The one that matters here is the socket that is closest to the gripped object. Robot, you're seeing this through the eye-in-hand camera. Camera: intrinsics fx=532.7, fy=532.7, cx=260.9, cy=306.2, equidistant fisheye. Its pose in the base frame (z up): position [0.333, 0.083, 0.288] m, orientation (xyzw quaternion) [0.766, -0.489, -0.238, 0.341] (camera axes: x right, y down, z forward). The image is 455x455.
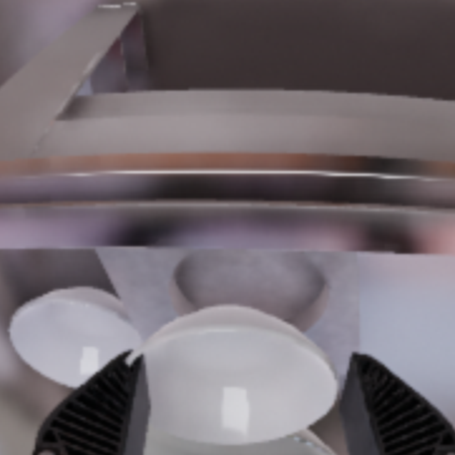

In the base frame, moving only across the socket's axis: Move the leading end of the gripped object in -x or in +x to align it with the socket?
+x
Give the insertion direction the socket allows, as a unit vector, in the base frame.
[0.00, 0.00, -1.00]
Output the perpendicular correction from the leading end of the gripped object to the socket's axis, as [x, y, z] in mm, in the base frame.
[7.3, -3.2, 0.0]
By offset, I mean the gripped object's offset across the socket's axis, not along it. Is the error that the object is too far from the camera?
Yes
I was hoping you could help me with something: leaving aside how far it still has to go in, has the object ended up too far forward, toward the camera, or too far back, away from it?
back
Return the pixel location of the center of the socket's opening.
(248,297)
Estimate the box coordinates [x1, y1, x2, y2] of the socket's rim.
[168, 237, 328, 345]
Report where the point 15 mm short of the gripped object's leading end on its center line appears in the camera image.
(229,374)
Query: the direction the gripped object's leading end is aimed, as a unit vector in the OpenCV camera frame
[-0.03, -0.76, 0.65]
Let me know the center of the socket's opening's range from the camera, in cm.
19.0 cm
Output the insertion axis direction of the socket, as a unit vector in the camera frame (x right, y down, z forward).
[0.03, -0.76, 0.65]
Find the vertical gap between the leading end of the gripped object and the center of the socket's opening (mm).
14
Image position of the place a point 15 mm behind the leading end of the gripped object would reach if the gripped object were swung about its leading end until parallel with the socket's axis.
(226,374)
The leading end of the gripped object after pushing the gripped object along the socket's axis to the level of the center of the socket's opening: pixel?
(232,306)
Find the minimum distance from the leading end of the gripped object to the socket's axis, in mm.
8
